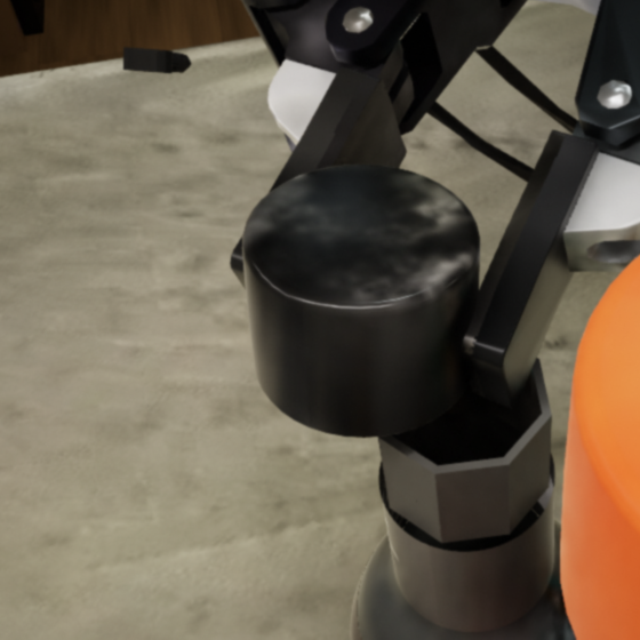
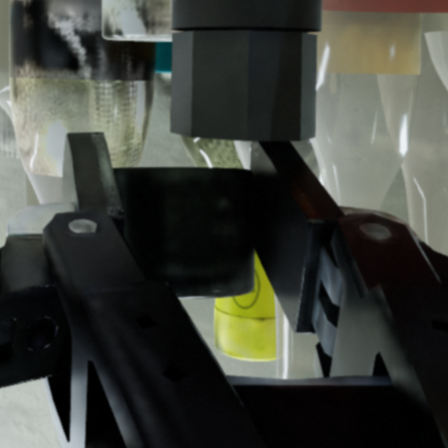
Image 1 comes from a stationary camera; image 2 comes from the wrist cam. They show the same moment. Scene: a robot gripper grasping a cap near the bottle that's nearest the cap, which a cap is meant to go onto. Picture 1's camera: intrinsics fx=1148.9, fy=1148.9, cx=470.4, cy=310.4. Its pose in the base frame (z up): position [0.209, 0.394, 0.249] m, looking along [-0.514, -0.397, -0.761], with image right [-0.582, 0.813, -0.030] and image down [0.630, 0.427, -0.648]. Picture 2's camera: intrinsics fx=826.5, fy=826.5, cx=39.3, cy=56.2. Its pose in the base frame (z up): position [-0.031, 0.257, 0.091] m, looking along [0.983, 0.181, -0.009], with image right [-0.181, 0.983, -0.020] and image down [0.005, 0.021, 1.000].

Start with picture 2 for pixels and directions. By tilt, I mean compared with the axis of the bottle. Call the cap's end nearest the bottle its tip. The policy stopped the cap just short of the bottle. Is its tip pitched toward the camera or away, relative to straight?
Its tip is pitched away from the camera.
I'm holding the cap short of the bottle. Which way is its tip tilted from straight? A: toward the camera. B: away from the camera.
B
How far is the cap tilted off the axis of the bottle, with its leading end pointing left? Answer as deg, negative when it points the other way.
+3
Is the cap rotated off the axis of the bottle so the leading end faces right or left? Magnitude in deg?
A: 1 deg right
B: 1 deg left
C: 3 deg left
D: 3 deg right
C
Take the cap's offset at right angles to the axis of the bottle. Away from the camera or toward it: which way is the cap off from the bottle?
away
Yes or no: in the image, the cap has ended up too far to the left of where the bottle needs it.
Yes
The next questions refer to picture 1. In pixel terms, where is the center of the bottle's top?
(460, 396)
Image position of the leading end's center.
(365, 356)
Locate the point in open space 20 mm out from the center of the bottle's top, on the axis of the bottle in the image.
(455, 313)
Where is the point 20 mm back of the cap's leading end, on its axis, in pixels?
(364, 253)
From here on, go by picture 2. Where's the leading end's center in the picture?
(170, 169)
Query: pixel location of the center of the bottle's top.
(241, 134)
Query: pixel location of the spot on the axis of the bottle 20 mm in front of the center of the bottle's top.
(239, 233)
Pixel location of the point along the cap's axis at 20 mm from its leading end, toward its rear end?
(172, 268)
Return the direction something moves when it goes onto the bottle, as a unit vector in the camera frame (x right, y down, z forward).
[0.02, -1.00, 0.01]
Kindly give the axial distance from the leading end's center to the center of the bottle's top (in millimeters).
7.8 mm
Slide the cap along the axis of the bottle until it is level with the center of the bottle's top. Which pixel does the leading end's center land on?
(171, 132)
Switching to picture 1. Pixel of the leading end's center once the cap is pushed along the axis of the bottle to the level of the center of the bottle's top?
(370, 387)
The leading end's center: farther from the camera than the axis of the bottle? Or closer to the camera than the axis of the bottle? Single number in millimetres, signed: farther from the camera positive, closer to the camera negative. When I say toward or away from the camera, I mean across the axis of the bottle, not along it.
+3.9
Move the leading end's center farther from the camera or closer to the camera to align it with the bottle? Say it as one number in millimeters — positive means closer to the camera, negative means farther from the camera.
+3.9
